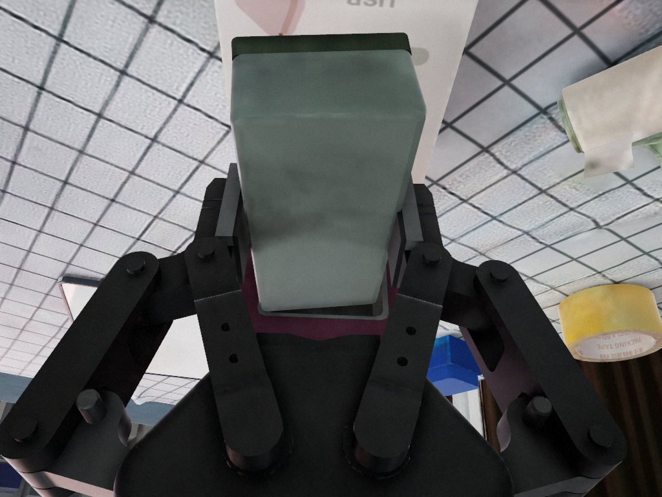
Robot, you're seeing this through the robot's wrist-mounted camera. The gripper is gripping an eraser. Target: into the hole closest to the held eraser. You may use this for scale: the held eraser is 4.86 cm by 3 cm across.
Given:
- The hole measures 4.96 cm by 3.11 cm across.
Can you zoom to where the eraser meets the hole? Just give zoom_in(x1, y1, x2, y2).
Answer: zoom_in(100, 10, 480, 390)
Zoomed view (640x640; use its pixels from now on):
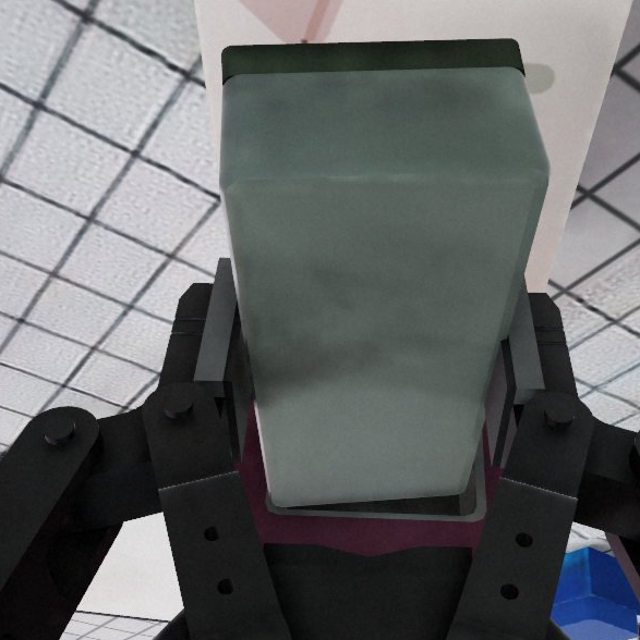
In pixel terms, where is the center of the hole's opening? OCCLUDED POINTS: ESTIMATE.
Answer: (377, 456)
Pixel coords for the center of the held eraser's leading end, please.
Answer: (364, 450)
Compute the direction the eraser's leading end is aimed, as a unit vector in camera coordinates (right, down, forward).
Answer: [-0.04, 0.52, 0.86]
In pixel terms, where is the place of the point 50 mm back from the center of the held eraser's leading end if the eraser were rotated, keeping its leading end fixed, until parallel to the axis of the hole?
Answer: (369, 337)
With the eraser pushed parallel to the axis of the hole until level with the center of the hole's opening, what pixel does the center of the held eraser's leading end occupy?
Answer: (364, 451)
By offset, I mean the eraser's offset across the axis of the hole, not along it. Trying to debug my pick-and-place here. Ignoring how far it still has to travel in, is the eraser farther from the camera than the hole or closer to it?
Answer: Farther
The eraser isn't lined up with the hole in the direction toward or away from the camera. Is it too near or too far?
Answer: Too far
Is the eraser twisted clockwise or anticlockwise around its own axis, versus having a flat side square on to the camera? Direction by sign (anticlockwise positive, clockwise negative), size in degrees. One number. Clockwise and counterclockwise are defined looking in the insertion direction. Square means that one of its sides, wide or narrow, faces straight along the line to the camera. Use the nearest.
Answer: 7.0
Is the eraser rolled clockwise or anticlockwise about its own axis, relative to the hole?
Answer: Anticlockwise
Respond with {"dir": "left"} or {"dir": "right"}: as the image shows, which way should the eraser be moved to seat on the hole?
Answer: {"dir": "right"}
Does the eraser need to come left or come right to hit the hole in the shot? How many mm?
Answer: Right, 3 mm
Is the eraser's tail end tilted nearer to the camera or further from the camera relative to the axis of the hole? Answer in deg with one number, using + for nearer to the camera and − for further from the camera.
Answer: -0.2
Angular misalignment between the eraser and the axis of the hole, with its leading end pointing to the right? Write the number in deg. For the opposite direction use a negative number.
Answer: 0.0
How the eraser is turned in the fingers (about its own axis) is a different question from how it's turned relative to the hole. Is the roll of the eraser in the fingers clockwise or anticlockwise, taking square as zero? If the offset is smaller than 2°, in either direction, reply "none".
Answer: Anticlockwise
